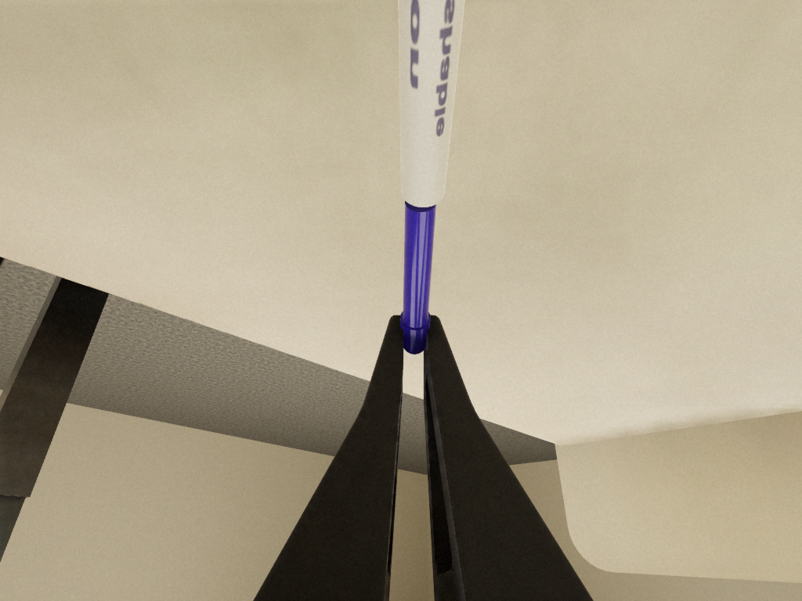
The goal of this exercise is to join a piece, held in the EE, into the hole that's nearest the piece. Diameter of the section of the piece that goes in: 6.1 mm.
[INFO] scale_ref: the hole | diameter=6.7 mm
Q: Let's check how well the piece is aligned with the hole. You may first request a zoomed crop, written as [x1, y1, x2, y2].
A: [360, 120, 530, 290]
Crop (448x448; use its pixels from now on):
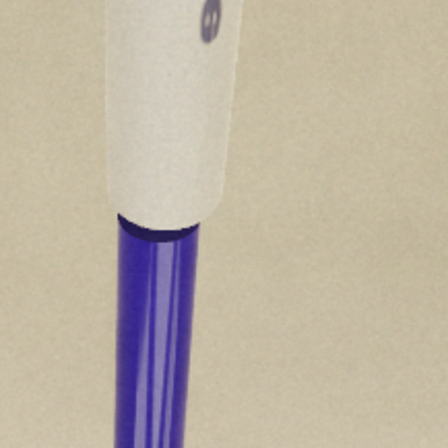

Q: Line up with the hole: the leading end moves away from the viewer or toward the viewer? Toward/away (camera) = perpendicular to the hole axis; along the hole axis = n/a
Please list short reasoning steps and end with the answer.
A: Leading end at (159, 215), hole at (165, 186)
Gap along the axis ≈ 2.3 mm
Pushed straight in, it lands at (160, 193)
Its miss has a component of 7.1 px toward the viewer
Scale that way ≈ 10.48 px/mm
Offset = 7.1 / 10.48 = 0.7 mm
=> Away

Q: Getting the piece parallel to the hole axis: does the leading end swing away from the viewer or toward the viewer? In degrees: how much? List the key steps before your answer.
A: Leading end at (159, 215)
20 mm back along its center line: (150, 403)
If it were straight, that would be at (152, 374)
The difference has a component of 31.0 px toward the viewer
At about 9.58 px/mm, that's 31.0 / 9.58 = 3.2 mm
Its rear end leans asin(3.2 / 20) = 9° that way, so its leading end points away from the viewer
=> 9° toward
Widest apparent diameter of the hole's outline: 97 px
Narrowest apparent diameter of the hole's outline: 71 px
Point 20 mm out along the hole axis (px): (157, 352)
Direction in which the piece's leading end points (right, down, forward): [0.00, -0.63, -0.77]
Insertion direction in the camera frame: [-0.01, -0.50, -0.87]
